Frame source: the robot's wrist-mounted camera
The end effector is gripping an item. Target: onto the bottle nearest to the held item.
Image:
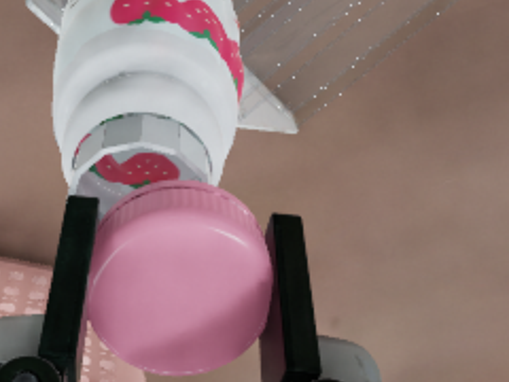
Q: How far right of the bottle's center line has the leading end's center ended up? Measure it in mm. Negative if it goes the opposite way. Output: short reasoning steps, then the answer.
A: Leading end at [178, 261], bottle at [140, 205]
Gap along the axis ≈ 10.9 mm
Pushed straight on, it lands at [178, 231]
Its miss has a component of 37.9 px right
Scale that way ≈ 4.24 px/mm
Offset = 37.9 / 4.24 = 8.9 mm
Answer: 8.9
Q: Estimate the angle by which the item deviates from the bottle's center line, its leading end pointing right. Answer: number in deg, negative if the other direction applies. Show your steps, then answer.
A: Leading end at [178, 261]
10 mm back along its center line: [179, 284]
If it were straight, that would be at [179, 291]
The difference has a component of 0.0 px left
At about 4.69 px/mm, that's 0.0 / 4.69 = 0.0 mm
Its back end leans asin(0.0 / 10) = 0° that way
Answer: 0
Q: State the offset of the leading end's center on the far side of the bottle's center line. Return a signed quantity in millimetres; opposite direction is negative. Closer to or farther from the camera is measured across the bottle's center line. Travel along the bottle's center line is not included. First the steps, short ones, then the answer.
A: Leading end at [178, 261], bottle at [140, 205]
Gap along the axis ≈ 10.9 mm
Pushed straight on, it lands at [178, 231]
Its miss has a component of 26.0 px away from the camera
Scale that way ≈ 3.44 px/mm
Offset = 26.0 / 3.44 = 7.6 mm
Answer: 7.6
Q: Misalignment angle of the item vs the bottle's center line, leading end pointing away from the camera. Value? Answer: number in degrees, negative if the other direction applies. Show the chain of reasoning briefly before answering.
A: If it were straight, the item would be seen about 40° from end-on
It's seen about 30° from end-on
Its back end leans 40 - 30 = 10° towards the camera, so its leading end points away from the camera
Answer: 10
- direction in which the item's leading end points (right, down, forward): [-0.05, -0.33, 0.94]
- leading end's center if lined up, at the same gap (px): [138, 234]
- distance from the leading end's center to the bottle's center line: 11.7 mm
